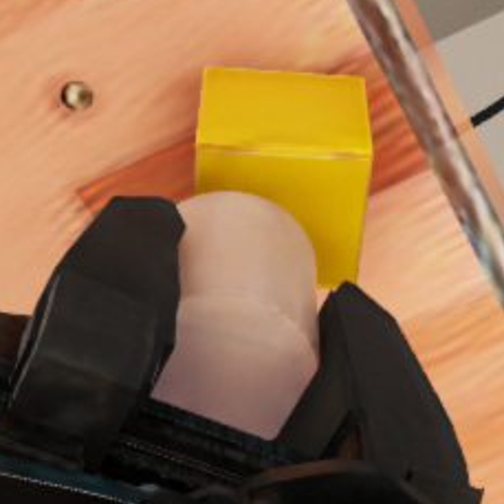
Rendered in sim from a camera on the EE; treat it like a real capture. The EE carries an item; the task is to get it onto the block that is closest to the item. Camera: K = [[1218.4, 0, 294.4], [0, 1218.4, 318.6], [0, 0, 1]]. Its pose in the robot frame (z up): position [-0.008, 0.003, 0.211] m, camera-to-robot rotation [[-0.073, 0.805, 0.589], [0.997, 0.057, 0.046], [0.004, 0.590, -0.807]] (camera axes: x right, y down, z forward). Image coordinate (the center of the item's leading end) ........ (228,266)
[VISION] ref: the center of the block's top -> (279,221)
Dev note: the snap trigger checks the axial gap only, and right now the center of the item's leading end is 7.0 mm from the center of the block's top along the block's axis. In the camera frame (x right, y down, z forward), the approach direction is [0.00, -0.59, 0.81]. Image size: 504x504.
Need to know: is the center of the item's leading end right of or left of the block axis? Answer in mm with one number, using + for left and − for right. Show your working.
Leading end at (228,266), block at (279,221)
Gap along the axis ≈ 7.0 mm
Pushed straight on, it lands at (230,243)
Its miss has a component of 47.9 px left
Scale that way ≈ 5.89 px/mm
Offset = 47.9 / 5.89 = 8.1 mm
Final answer: +8.1

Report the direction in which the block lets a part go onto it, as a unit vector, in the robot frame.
[0.00, 0.00, -1.00]

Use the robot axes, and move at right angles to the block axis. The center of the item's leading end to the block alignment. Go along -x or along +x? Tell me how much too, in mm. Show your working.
Move right ≈ 8.1 mm, along [-0.02, 1.00, 0.00]
Move farther from the camera ≈ -4.9 mm, along [1.00, 0.02, 0.00]
x: 8.1 × -0.02 + -4.9 × 1.0 = -5.1 mm
Final answer: -x, 5.1 mm

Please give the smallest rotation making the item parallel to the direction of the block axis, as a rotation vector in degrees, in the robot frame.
[0, 2, 0]

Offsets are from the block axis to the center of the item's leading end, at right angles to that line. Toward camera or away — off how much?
4.9 mm away from the camera.

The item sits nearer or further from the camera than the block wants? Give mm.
Further, 4.9 mm.

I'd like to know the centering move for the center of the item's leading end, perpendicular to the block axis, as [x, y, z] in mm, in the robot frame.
[-5.0, 8.0, 0.0]
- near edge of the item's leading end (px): (230,189)
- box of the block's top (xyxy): [190, 142, 374, 293]
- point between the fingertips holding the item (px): (228,302)
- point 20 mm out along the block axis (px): (278,289)
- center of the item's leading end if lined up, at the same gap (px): (278,244)
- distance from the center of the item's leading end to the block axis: 9.5 mm
